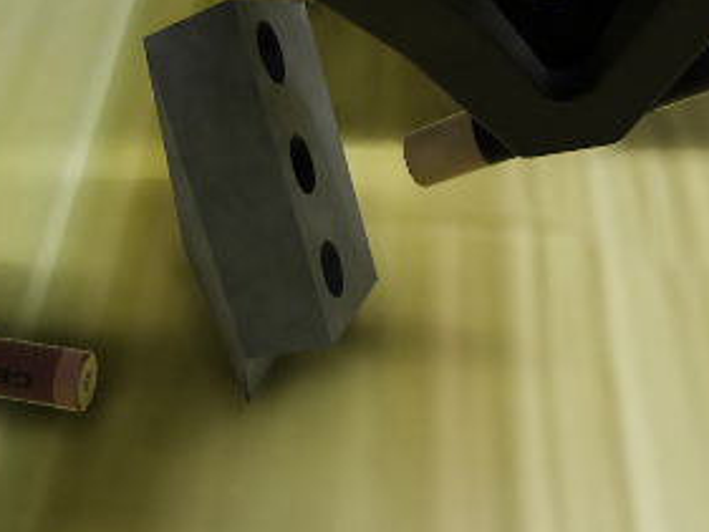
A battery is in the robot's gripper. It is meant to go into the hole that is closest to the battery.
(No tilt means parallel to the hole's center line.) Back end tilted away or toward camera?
toward
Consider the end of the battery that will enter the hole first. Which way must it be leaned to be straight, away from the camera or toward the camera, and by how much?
Toward the camera, 9°
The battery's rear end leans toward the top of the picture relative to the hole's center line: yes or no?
yes
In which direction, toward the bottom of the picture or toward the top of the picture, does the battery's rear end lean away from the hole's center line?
up
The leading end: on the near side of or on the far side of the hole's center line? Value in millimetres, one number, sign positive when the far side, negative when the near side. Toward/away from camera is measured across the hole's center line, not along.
0
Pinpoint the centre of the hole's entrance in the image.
(302, 164)
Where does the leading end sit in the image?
(415, 161)
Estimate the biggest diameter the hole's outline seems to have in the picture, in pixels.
62 px
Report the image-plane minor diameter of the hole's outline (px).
21 px
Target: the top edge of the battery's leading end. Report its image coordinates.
(406, 133)
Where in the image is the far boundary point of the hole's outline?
(312, 162)
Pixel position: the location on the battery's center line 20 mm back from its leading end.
(533, 118)
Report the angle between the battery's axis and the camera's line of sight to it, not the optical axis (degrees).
70°
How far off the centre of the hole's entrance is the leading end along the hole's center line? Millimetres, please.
20 mm
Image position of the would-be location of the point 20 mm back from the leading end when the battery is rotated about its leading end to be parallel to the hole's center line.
(538, 128)
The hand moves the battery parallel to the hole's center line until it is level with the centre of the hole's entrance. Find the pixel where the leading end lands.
(309, 189)
